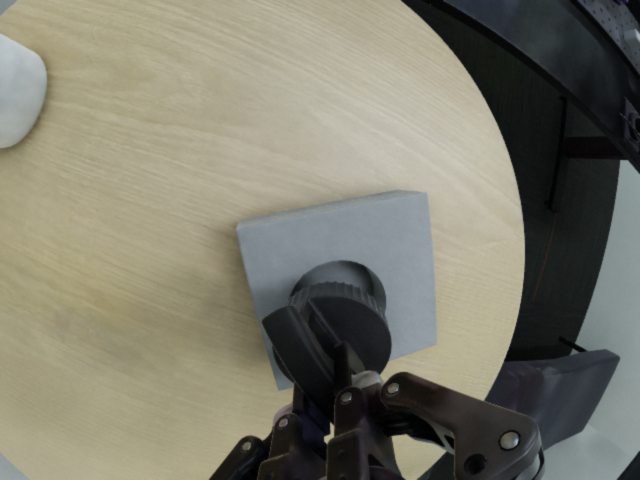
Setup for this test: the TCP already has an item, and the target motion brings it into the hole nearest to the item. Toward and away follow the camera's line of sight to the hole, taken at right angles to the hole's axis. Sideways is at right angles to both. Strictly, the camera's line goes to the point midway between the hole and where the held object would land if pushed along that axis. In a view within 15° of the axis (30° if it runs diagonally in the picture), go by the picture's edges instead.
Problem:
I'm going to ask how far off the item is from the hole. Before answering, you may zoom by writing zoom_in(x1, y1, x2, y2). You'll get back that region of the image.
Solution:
zoom_in(220, 180, 470, 430)
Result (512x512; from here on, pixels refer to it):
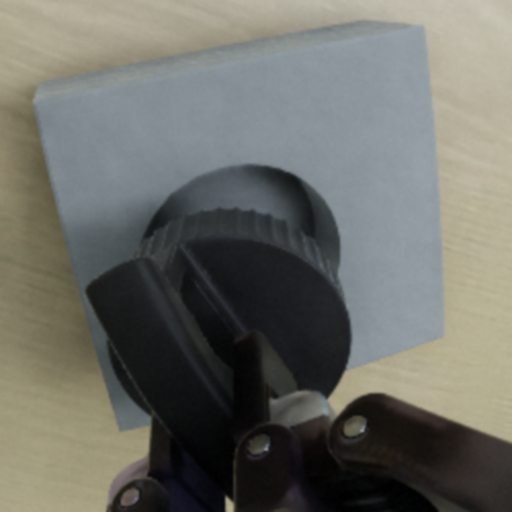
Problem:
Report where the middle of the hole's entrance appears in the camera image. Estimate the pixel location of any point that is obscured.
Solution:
[242, 266]
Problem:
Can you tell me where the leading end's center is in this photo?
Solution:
[229, 312]
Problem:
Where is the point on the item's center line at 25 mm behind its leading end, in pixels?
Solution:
[228, 357]
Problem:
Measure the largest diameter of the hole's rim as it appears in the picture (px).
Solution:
210 px
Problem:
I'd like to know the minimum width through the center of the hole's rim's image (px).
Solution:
186 px
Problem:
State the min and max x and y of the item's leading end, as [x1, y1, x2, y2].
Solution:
[116, 206, 342, 403]
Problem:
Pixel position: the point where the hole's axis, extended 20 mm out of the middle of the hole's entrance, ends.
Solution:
[258, 291]
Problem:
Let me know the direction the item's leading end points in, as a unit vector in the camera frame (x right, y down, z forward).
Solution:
[0.04, -0.21, 0.98]
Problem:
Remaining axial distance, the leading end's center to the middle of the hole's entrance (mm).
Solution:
23.6 mm
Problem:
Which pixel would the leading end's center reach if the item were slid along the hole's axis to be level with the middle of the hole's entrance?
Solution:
[212, 281]
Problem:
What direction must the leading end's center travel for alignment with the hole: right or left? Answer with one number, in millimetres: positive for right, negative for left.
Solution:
11.0
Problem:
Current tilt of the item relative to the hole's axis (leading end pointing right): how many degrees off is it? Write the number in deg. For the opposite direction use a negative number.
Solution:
13
